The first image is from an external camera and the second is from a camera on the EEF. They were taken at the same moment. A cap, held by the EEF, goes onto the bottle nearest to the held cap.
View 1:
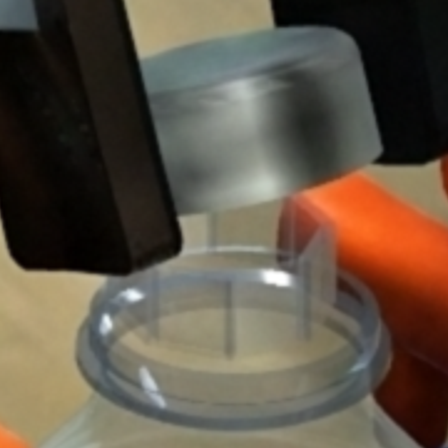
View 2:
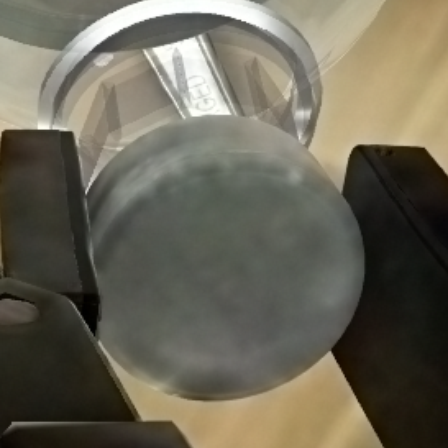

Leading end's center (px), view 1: (244,177)
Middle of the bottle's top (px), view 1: (221,228)
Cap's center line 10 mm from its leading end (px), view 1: (222,74)
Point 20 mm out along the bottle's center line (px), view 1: (223,36)
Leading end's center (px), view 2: (204,238)
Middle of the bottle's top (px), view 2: (192,177)
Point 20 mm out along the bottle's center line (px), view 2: (221,327)
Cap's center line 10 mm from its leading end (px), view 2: (222,286)
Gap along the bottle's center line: 0.0062 m
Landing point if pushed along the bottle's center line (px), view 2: (196,195)
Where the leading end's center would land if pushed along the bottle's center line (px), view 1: (244,235)
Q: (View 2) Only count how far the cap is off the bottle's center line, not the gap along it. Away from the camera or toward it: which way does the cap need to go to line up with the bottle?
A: toward
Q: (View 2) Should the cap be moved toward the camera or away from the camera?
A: toward the camera
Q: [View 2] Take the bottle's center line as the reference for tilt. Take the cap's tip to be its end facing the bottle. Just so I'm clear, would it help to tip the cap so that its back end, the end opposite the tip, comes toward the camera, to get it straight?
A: No
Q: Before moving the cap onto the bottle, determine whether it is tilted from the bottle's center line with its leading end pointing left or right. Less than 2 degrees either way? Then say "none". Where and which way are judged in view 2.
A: Left
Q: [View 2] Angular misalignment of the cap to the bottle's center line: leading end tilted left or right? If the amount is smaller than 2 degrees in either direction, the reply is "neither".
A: Left
